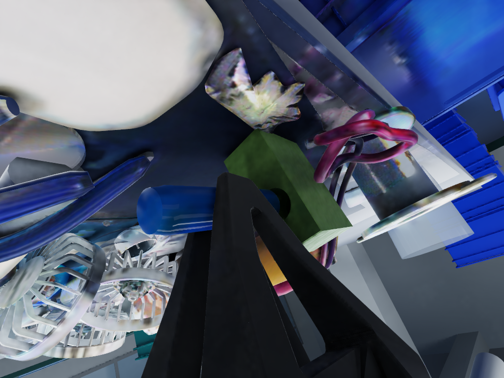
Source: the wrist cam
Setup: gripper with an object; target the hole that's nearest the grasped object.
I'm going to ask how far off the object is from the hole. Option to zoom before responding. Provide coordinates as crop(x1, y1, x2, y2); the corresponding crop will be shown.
crop(160, 130, 310, 280)
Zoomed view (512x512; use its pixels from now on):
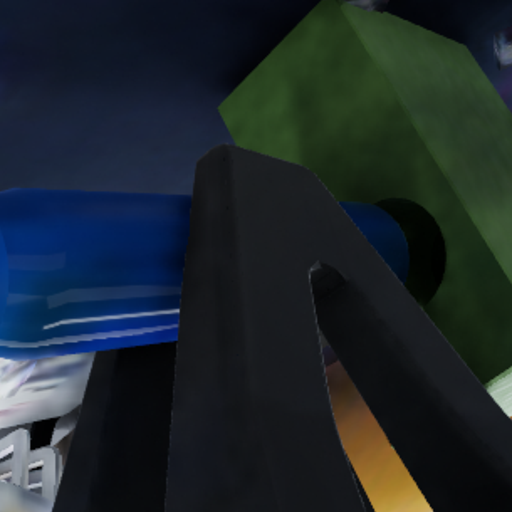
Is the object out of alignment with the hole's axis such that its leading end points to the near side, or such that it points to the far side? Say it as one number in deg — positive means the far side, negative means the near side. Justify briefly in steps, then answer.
If it were straight, the object would be seen about 34° from end-on
It's seen about 35° from end-on
Its back end leans 35 - 34 = 1° to the far side, so its leading end points to the near side
Answer: -1
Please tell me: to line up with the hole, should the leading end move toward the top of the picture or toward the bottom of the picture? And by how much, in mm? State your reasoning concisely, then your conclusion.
Leading end at [367, 258], hole at [393, 257]
Gap along the axis ≈ 0.8 mm
Pushed straight in, it lands at [371, 258]
Its miss has a component of 2.2 px toward the bottom of the picture
Scale that way ≈ 7.88 px/mm
Offset = 2.2 / 7.88 = 0.3 mm
Answer: Up, 0.3 mm
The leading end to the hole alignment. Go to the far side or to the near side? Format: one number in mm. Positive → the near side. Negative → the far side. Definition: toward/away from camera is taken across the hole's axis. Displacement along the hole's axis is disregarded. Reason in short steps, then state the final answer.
Leading end at [367, 258], hole at [393, 257]
Gap along the axis ≈ 0.8 mm
Pushed straight in, it lands at [371, 258]
Its miss has a component of 22.3 px to the far side
Scale that way ≈ 6.61 px/mm
Offset = 22.3 / 6.61 = 3.4 mm
Answer: 3.4
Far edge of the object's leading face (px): [324, 257]
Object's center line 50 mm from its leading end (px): [30, 274]
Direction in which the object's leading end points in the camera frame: [0.62, 0.02, 0.79]
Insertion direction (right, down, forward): [0.61, 0.07, 0.79]
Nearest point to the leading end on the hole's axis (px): [390, 257]
